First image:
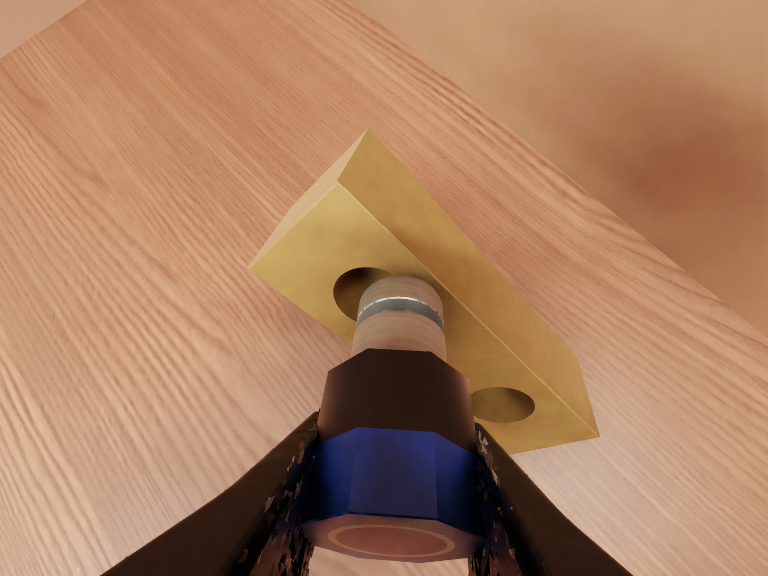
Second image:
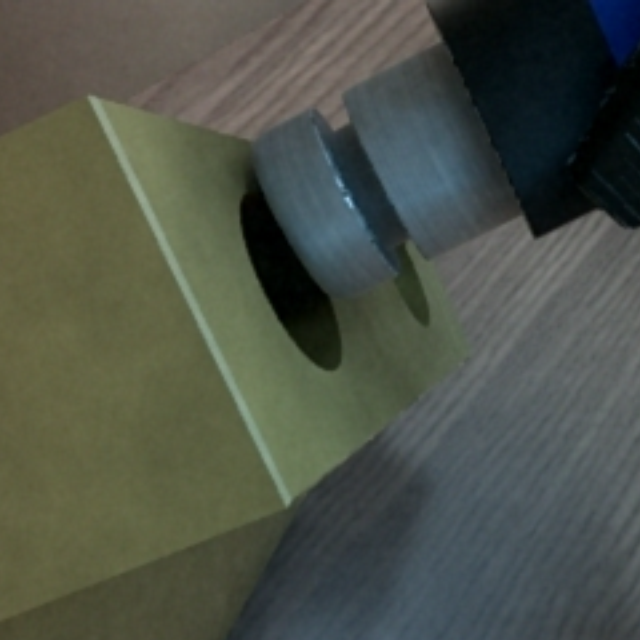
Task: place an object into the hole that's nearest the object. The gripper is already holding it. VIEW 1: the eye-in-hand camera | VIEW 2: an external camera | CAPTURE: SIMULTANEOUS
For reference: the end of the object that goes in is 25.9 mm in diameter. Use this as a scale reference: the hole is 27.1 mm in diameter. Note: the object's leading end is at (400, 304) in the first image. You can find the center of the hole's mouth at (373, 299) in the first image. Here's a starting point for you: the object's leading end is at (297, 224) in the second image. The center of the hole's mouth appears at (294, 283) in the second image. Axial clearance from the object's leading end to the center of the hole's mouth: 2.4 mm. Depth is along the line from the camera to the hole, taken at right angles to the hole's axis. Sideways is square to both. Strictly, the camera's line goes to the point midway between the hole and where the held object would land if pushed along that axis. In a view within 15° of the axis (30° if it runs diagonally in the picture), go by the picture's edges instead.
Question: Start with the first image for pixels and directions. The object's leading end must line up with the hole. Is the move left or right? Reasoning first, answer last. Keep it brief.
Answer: Leading end at (400, 304), hole at (373, 299)
Gap along the axis ≈ 2.4 mm
Pushed straight in, it lands at (401, 299)
Its miss has a component of 27.6 px right
Scale that way ≈ 3.07 px/mm
Offset = 27.6 / 3.07 = 9.0 mm
So: Left

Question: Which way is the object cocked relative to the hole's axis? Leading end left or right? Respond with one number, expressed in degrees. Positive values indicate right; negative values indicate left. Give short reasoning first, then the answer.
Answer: Leading end at (400, 304)
50 mm back along its center line: (393, 470)
If it were straight, that would be at (370, 465)
The difference has a component of 24.1 px right
At about 4.65 px/mm, that's 24.1 / 4.65 = 5.2 mm
Its tail end leans asin(5.2 / 50) = 6° that way, so its leading end points left
So: -6

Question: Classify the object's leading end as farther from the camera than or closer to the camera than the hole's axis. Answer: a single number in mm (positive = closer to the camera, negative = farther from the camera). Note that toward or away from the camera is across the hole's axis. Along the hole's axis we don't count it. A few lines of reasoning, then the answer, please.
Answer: The first image: leading end at (400, 304), hole at (373, 299)
The second image: leading end at (297, 224), hole at (294, 283)
Let g be the gap along the axis, d the offset away from the first image's camera, and s the offset to the right in the first image
s ≈ 9.0 mm
In the first image it looks -0.9 mm out along the axis: 0.71 g + 0.7 d - 0.04 s = -0.9
In the second image it looks -7.4 mm across the axis (down is positive): 0.85 d - 0.52 s = -7.4
Solving: g = 2.4 mm, d = -3.2 mm
So: 3.2
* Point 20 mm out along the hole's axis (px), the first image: (360, 347)
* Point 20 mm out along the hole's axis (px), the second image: (420, 228)
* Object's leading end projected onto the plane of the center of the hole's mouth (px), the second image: (282, 230)
